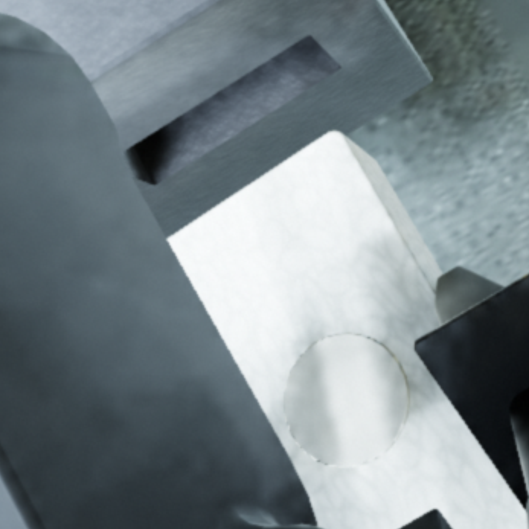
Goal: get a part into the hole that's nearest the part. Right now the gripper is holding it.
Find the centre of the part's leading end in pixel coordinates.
(259, 202)

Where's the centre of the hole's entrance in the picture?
(228, 114)

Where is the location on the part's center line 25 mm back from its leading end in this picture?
(334, 340)

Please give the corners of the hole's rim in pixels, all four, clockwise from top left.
(101, 165), (309, 34), (342, 67), (154, 185)

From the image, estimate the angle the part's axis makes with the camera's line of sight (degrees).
71°

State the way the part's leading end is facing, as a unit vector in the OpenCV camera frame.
[-0.50, -0.78, 0.37]

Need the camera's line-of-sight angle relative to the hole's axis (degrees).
70°

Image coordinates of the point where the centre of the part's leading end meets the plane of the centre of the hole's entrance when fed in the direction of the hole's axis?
(216, 124)

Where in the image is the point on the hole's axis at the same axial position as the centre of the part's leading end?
(271, 192)

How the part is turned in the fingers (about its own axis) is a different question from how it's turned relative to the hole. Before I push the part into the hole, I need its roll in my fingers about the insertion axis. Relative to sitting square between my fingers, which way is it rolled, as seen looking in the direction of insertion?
Clockwise

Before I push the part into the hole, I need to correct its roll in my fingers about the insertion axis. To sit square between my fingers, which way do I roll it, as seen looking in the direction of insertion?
Counterclockwise

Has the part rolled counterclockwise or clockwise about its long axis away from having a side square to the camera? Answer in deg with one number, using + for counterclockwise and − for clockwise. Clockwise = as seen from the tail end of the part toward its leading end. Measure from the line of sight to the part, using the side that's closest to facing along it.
+13

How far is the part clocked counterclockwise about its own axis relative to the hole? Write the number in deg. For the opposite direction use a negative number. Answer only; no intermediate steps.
+1

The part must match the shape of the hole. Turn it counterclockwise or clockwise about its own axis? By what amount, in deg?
Clockwise, 1°

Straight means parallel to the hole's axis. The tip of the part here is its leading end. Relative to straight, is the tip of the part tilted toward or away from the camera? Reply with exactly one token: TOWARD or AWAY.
AWAY

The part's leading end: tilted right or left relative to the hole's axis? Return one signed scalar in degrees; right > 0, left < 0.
0

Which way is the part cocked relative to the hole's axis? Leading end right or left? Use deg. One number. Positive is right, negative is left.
0

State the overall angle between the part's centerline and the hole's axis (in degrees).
4°
